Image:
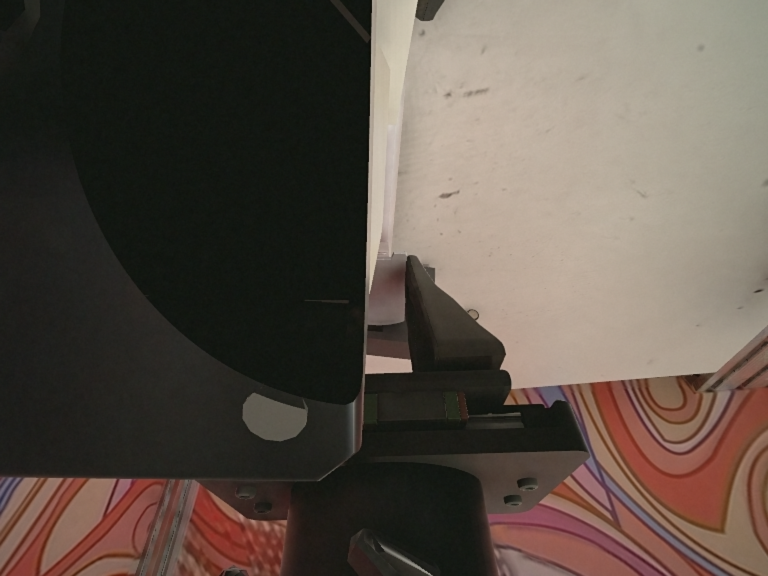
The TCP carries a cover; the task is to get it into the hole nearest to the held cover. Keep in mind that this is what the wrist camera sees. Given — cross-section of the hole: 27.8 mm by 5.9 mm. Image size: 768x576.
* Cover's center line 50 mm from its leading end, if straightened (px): [389, 272]
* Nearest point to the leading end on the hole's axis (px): [360, 324]
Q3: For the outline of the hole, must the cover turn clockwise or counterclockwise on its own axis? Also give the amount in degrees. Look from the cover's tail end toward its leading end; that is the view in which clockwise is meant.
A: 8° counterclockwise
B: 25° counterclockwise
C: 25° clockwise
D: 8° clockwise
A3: D
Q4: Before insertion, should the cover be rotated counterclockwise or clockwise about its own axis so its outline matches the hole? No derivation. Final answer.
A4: Clockwise
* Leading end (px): [382, 323]
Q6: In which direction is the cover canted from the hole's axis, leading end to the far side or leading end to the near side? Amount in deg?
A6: Near side, 2°
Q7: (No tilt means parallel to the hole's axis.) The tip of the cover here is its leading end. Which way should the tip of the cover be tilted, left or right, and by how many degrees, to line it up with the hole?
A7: Left, 5 degrees
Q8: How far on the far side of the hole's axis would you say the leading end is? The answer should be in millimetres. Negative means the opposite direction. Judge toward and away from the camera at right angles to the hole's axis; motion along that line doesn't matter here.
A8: 2
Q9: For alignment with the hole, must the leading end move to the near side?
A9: Yes
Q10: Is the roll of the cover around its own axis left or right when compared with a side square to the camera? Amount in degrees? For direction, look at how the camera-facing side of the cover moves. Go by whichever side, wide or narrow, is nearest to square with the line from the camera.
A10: 0°
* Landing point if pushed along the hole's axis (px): [382, 324]
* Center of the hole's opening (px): [360, 325]
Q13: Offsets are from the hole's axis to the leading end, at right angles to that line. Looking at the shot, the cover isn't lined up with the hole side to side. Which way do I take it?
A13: Left
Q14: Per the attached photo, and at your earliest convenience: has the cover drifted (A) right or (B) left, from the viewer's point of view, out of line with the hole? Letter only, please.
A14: A
